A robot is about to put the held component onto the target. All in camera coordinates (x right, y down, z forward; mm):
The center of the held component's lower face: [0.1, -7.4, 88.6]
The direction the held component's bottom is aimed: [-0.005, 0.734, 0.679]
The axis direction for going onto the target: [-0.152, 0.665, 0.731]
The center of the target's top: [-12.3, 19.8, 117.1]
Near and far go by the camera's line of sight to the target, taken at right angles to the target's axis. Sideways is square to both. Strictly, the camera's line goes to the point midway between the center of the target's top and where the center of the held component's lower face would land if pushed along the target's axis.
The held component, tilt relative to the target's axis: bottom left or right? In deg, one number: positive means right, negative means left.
9
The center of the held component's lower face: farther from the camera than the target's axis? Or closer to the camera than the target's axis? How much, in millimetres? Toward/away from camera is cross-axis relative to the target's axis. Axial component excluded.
1.5 mm farther
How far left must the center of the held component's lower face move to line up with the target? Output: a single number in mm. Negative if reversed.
6.1
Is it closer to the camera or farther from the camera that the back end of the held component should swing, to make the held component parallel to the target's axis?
Closer
